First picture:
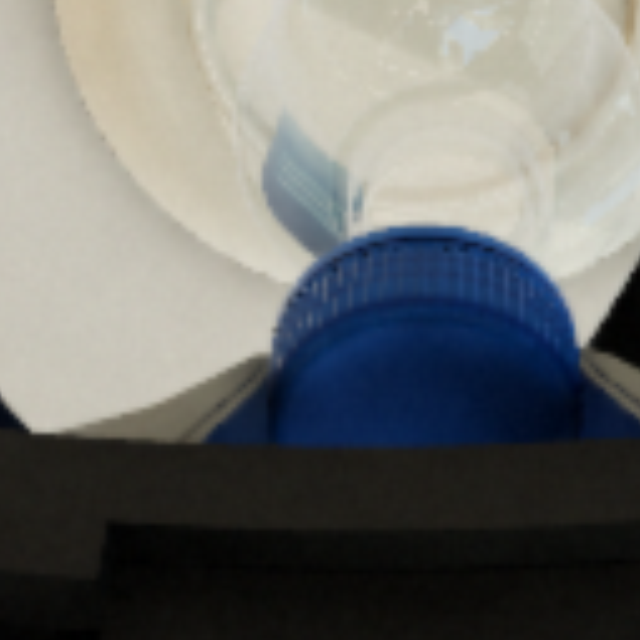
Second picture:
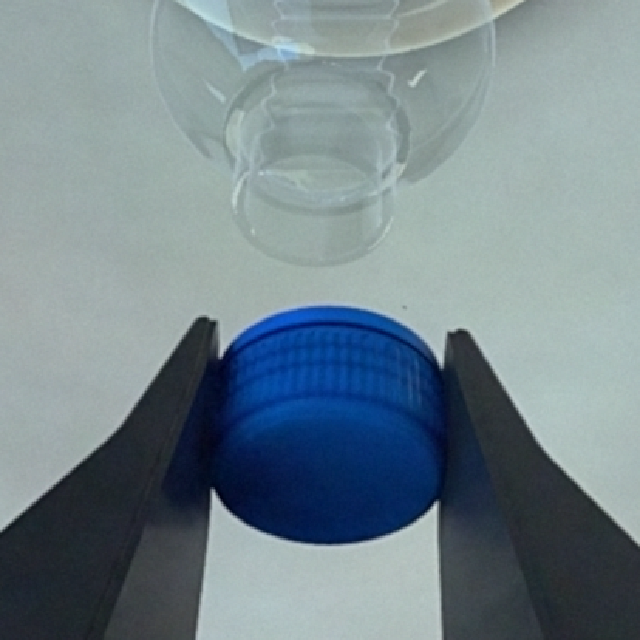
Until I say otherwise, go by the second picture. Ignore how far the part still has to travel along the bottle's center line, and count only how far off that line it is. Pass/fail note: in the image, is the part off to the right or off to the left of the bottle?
Off to the right

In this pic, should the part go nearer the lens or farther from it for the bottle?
Nearer

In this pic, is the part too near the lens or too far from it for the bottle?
Too far

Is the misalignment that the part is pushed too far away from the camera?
Yes

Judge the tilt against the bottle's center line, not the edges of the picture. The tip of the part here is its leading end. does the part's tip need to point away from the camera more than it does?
no

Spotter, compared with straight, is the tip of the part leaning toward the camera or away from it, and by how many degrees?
Away from the camera, 6°
